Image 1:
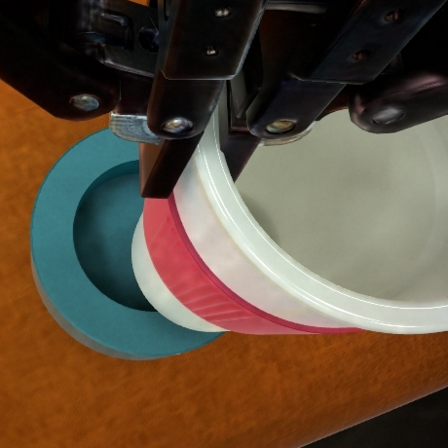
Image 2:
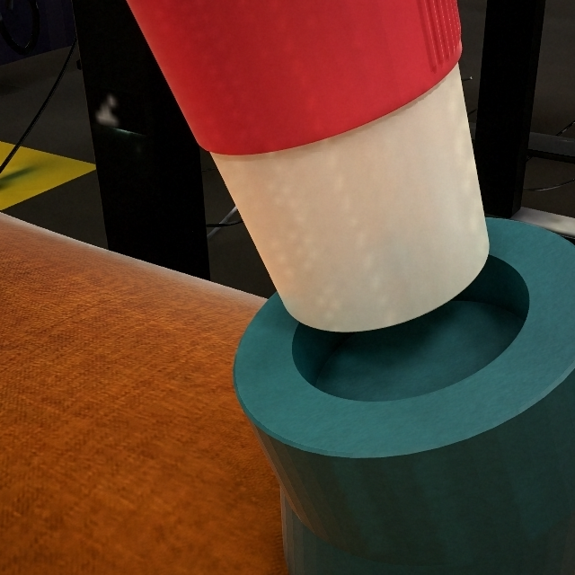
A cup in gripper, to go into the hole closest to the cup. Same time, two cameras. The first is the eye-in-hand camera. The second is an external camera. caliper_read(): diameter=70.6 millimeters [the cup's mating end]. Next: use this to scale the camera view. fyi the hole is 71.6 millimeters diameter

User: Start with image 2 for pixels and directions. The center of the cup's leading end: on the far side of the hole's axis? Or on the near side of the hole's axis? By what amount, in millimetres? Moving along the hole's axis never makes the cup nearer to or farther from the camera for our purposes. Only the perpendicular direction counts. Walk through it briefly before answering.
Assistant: Image 2: leading end at [383, 267], hole at [405, 317]
Image 1: leading end at [206, 255], hole at [150, 233]
Let g be the gap along the axis, d the offset away from image 2's camera, and s the offset to the right in image 2
s ≈ -1.8 mm
In image 2 it looks 17.5 mm out along the axis: 0.82 g + 0.57 d = 17.5
In image 1 it looks 25.9 mm across the axis (right is positive): 0.99 d + 0.17 s = 25.9
Solving: g = 2.9 mm, d = 26.5 mm
Final answer: far side, 26.5 mm
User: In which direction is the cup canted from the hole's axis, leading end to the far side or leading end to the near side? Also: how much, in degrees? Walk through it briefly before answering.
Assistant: Leading end at [383, 267]
50 mm back along its center line: [337, 127]
If it were straight, that would be at [336, 128]
The difference has a component of 0.6 px to the far side
At about 1.26 px/mm, that's 0.6 / 1.26 = 0.5 mm
Its back end leans asin(0.5 / 50) = 1° that way, so its leading end points to the near side
Final answer: near side, 1 degree
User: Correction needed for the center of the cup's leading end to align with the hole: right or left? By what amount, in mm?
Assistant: right, 1.8 mm
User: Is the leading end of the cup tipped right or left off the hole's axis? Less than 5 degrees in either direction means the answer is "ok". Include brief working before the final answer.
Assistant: Leading end at [383, 267]
50 mm back along its center line: [337, 127]
If it were straight, that would be at [336, 128]
The difference has a component of 1.4 px right
At about 3.44 px/mm, that's 1.4 / 3.44 = 0.4 mm
Its back end leans asin(0.4 / 50) = 0° that way
Final answer: ok
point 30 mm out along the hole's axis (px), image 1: [163, 216]
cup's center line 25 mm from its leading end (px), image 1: [221, 244]
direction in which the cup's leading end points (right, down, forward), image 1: [-0.06, 0.24, 0.97]
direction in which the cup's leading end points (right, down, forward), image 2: [0.32, 0.81, 0.50]
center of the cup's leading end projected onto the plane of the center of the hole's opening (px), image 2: [385, 274]
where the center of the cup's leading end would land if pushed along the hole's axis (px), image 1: [204, 256]
